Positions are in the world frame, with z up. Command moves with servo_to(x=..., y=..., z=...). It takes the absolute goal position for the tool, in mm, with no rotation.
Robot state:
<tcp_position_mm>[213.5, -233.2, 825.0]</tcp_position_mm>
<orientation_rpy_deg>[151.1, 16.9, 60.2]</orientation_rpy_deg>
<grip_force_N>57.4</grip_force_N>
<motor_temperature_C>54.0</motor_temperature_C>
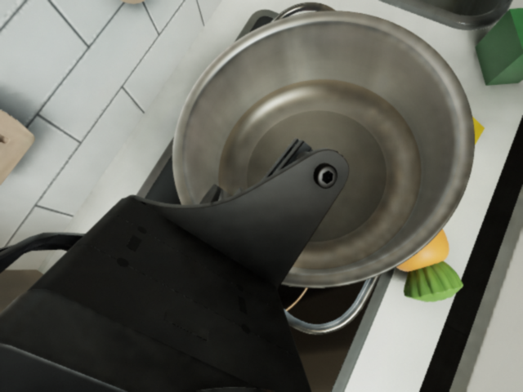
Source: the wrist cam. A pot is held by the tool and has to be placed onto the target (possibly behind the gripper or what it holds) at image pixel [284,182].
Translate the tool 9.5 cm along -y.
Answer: servo_to(x=213.5, y=-328.2, z=825.0)
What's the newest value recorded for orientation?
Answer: [151.1, 16.9, 60.2]
